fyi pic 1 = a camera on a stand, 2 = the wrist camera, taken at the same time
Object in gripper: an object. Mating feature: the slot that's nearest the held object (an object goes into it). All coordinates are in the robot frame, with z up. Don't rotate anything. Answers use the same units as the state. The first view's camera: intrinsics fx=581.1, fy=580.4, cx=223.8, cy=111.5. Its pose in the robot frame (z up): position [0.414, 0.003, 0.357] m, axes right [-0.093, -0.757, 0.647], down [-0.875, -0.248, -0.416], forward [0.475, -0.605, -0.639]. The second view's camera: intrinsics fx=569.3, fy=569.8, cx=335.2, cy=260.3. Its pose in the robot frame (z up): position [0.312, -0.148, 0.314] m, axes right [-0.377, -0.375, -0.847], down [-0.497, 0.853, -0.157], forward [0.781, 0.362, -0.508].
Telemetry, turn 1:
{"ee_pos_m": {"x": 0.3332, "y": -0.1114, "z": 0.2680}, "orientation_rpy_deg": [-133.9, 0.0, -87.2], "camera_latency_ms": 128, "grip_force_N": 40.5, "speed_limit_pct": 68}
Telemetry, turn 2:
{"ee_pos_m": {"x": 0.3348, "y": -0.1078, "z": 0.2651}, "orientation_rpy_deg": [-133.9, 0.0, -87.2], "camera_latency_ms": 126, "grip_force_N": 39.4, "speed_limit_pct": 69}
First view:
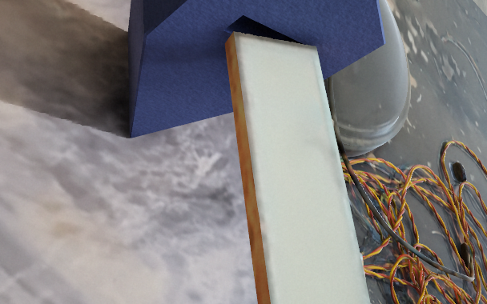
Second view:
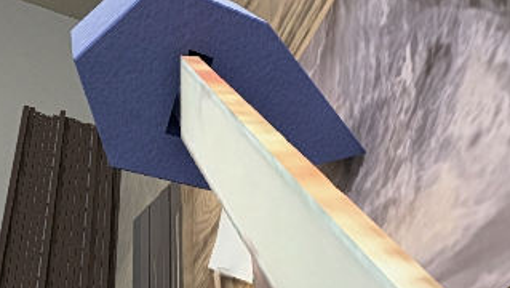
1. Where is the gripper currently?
{"x": 0.3348, "y": -0.1078, "z": 0.2651}
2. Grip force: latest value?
39.4 N
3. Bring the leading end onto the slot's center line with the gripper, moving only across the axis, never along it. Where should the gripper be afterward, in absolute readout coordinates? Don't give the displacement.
{"x": 0.3348, "y": -0.1080, "z": 0.2650}
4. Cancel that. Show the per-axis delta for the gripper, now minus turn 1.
{"x": 0.0016, "y": 0.0036, "z": -0.0029}
